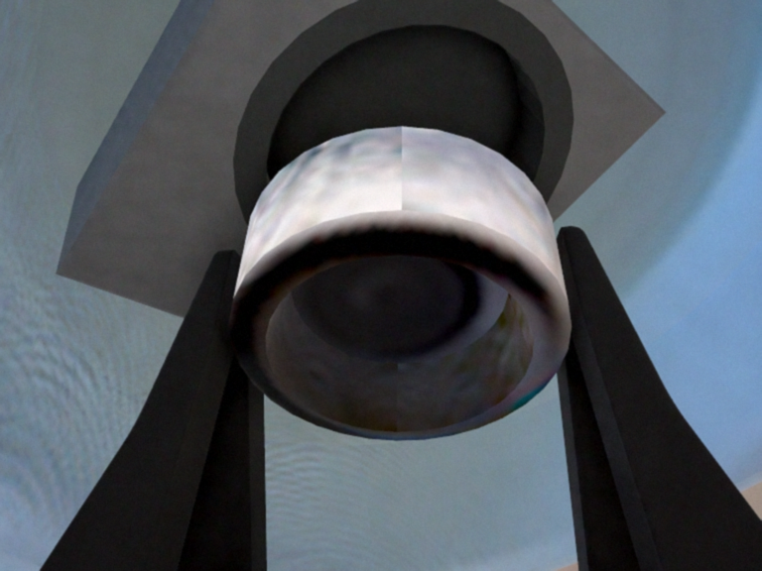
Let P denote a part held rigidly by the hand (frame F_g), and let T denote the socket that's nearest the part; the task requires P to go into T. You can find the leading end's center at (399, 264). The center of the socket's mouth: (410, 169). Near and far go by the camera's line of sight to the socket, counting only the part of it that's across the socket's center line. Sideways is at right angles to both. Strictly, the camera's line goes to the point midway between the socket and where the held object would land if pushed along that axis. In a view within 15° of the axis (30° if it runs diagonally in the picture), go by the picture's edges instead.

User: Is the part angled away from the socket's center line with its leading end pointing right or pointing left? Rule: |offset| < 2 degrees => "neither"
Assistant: right
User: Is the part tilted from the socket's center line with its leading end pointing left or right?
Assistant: right
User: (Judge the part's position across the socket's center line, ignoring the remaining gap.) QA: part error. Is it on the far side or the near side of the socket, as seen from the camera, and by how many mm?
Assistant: Far side, 4.4 mm
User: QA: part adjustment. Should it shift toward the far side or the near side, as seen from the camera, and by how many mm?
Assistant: Near side, 4.4 mm
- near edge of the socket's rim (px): (358, 39)
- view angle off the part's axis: 41 degrees
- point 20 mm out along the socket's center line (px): (438, 228)
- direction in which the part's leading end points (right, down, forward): [0.03, -0.69, 0.73]
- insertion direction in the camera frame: [-0.22, -0.65, 0.72]
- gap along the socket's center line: 19.7 mm
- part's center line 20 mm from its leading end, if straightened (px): (429, 343)
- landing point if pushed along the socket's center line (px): (376, 203)
